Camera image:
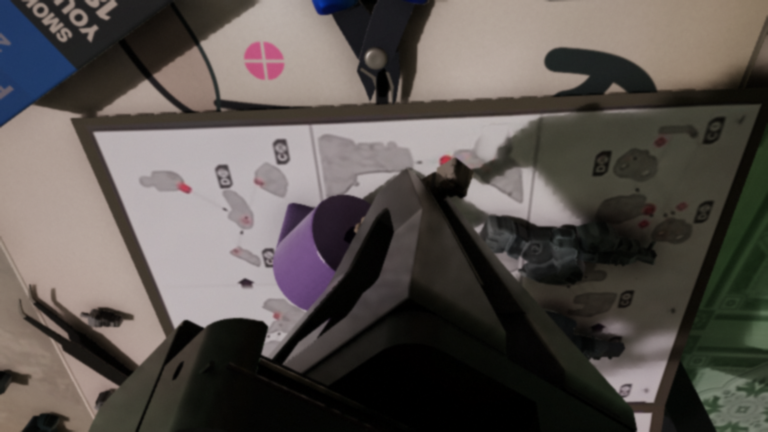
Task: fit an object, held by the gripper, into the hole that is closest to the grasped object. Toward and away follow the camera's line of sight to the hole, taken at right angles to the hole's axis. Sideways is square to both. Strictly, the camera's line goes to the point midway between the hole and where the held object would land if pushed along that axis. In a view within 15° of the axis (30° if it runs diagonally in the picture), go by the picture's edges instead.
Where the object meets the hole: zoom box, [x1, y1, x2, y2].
[290, 180, 390, 280]
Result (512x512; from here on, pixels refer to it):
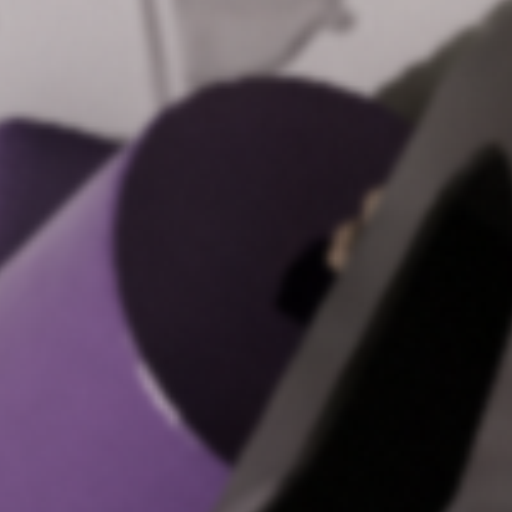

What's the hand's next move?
Tilt the object's back end 6 degrees up in the image, pivoting on its leading end. Shift the object 2.9 mm away from the camera. Then push it straight in.

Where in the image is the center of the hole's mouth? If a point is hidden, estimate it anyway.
(334, 291)

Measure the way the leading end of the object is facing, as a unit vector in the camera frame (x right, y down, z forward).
[-0.60, 0.35, 0.73]

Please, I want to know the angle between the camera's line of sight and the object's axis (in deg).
41 degrees

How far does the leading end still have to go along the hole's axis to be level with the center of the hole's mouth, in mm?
9.4 mm

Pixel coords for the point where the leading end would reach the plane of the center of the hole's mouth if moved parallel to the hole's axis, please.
(305, 311)

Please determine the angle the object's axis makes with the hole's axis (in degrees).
6 degrees
